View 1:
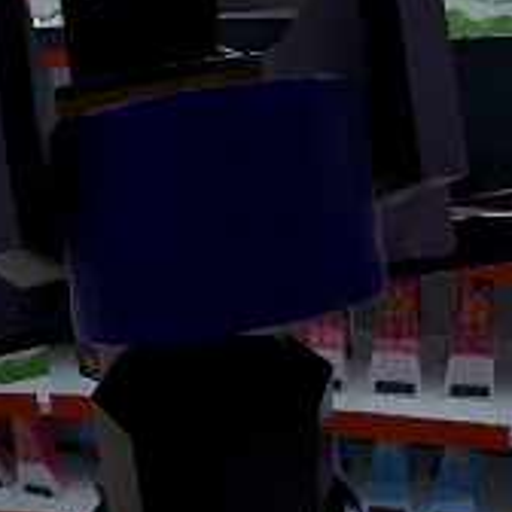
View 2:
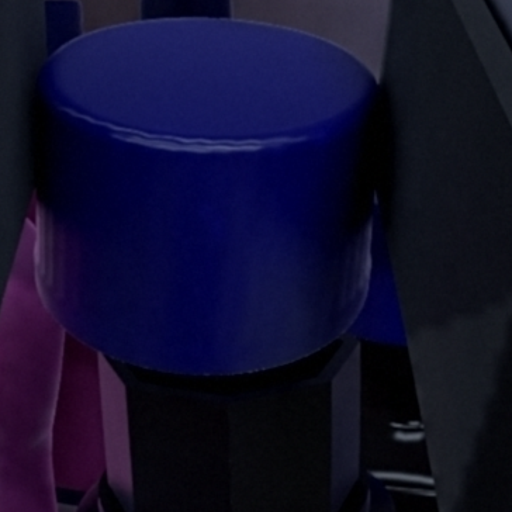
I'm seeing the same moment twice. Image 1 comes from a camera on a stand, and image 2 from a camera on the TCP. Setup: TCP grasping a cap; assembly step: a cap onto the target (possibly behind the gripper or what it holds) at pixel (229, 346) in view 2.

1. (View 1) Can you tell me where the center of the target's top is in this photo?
(212, 379)
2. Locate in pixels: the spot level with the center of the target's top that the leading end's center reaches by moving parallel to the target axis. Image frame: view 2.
(205, 349)
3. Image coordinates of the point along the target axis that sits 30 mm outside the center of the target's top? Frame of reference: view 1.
(200, 60)
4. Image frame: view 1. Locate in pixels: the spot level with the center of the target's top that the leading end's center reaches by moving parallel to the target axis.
(234, 374)
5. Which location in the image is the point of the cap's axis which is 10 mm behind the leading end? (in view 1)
(215, 195)
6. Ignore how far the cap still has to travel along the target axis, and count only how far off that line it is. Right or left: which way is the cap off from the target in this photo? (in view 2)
It's off to the left.
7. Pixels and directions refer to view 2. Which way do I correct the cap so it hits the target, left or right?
right
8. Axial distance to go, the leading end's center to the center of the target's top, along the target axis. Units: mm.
7.4 mm
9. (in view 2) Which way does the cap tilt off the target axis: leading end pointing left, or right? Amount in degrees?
4 degrees left
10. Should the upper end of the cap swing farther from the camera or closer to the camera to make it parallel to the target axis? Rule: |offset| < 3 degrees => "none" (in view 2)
farther
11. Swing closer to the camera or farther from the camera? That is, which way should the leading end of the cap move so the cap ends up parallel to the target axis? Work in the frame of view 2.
closer
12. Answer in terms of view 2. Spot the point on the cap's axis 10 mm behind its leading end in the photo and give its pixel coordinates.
(205, 170)
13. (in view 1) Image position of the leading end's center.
(231, 304)
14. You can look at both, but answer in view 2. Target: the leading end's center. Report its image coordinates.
(202, 271)
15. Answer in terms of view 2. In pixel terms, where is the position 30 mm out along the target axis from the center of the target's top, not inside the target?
(217, 9)
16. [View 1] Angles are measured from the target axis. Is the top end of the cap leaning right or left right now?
Left
